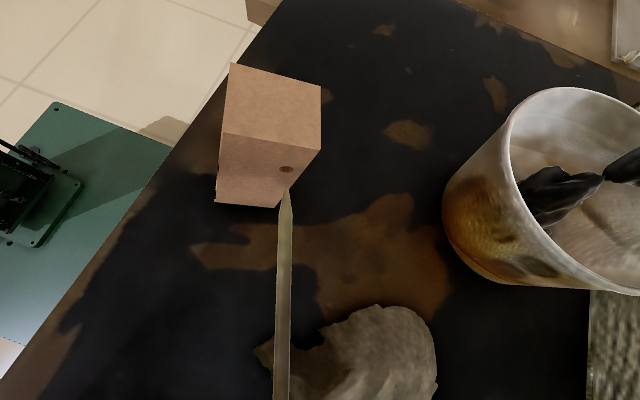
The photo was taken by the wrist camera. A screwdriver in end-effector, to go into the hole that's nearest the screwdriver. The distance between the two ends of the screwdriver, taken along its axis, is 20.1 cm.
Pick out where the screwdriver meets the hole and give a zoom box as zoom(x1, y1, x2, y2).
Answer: zoom(250, 150, 350, 250)
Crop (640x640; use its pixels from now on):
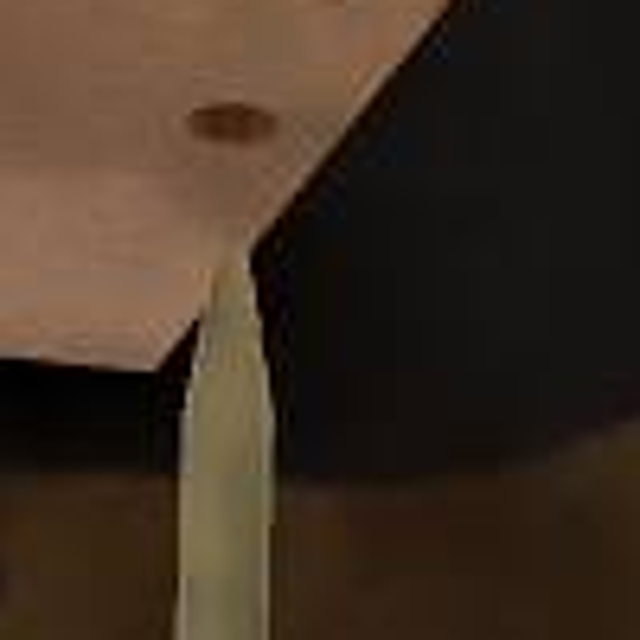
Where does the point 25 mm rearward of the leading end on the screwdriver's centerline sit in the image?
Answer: x=226, y=599
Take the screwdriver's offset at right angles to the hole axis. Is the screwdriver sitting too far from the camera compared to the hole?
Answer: No
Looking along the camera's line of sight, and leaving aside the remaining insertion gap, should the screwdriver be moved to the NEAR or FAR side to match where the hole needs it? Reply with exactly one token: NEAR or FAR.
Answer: FAR
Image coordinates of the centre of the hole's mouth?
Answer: x=233, y=124
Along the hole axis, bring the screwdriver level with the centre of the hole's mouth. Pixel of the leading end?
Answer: x=237, y=98
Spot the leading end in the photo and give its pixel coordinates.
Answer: x=232, y=247
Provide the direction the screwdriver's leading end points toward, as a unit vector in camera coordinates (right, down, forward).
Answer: [-0.02, -0.96, 0.28]
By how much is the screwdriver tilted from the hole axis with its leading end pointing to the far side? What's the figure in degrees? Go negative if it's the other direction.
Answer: -2
